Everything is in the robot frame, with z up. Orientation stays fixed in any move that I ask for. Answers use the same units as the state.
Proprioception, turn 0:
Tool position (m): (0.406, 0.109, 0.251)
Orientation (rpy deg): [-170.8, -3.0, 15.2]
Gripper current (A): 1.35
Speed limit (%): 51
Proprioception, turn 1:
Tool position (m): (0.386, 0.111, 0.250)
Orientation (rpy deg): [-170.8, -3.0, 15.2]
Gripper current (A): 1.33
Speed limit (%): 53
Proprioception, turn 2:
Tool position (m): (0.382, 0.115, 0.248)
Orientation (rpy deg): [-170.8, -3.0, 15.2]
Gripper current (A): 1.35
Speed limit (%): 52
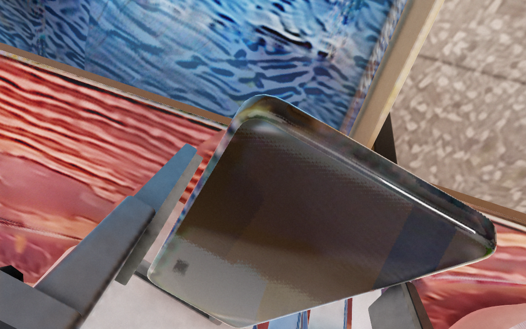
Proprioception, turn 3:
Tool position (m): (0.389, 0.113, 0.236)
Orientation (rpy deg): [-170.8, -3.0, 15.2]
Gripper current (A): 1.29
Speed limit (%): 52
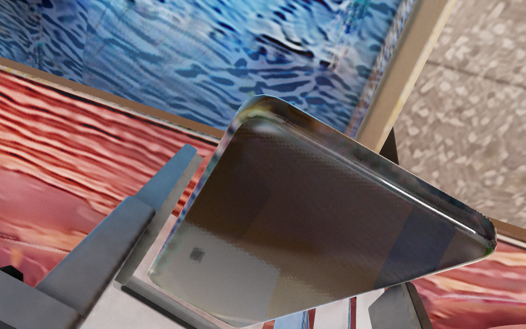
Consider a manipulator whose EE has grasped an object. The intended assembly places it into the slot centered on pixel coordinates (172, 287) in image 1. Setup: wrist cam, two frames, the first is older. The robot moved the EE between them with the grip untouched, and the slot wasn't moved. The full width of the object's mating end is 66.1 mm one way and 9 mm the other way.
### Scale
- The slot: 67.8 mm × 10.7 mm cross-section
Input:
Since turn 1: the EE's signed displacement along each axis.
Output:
(0.003, 0.002, -0.014)
